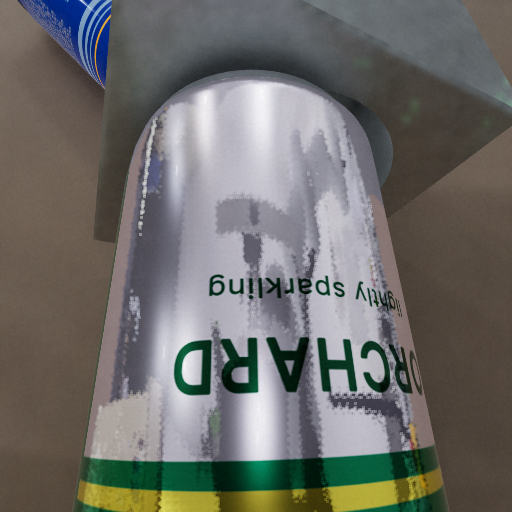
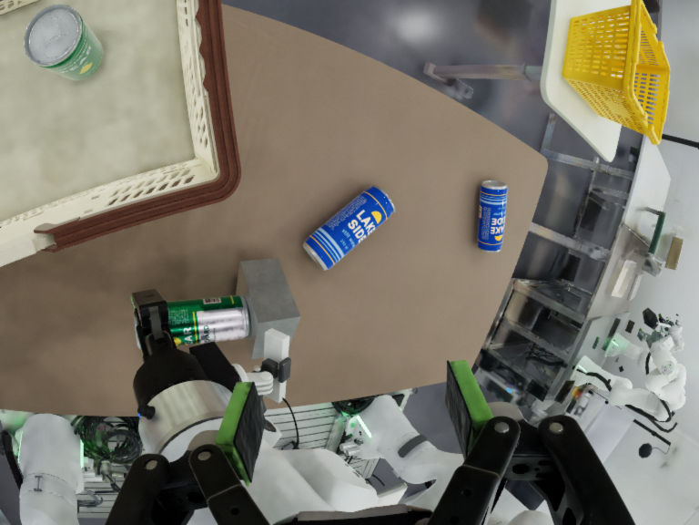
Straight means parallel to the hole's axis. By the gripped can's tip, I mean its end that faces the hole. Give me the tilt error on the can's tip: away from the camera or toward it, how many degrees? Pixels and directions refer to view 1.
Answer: Toward the camera, 3°
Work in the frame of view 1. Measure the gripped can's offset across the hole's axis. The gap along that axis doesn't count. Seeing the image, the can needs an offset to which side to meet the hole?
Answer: The right
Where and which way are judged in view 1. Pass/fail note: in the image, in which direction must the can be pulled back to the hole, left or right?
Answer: Right
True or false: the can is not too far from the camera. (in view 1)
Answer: True
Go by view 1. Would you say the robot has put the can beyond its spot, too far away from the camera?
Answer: No
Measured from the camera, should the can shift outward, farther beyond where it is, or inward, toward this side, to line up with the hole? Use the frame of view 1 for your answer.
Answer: Outward
